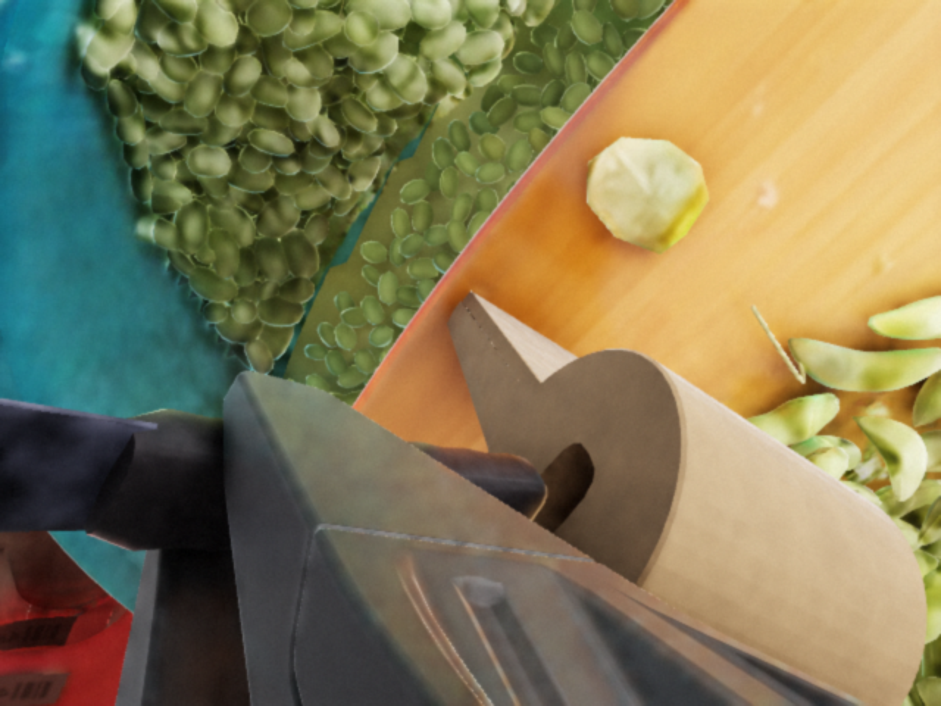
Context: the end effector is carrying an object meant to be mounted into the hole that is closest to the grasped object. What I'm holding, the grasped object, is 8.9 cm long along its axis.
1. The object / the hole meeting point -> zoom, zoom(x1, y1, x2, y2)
zoom(420, 430, 630, 640)
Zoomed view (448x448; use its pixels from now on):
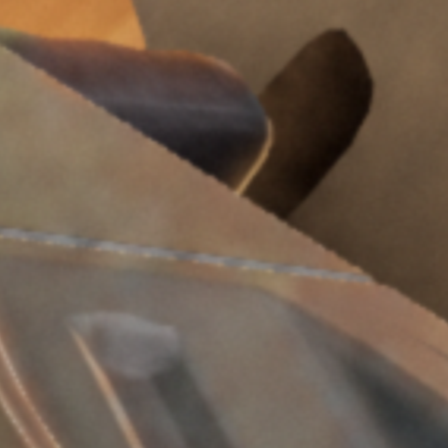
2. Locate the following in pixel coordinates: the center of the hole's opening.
(285, 140)
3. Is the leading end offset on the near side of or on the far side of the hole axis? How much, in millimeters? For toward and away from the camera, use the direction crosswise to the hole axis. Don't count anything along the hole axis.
far side, 1.4 mm
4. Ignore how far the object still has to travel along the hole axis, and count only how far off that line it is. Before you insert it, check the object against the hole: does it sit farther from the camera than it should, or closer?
Farther
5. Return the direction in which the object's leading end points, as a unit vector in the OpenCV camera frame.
[0.68, 0.18, 0.71]
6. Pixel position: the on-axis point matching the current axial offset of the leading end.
(257, 125)
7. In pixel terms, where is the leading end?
(228, 159)
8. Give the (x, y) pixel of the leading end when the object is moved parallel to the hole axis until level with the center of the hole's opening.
(256, 173)
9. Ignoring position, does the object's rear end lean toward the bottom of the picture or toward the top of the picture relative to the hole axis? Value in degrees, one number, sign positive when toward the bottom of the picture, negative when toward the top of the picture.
14
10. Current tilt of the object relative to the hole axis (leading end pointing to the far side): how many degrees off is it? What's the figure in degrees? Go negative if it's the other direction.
21
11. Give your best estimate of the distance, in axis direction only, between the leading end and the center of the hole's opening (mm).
2.5 mm
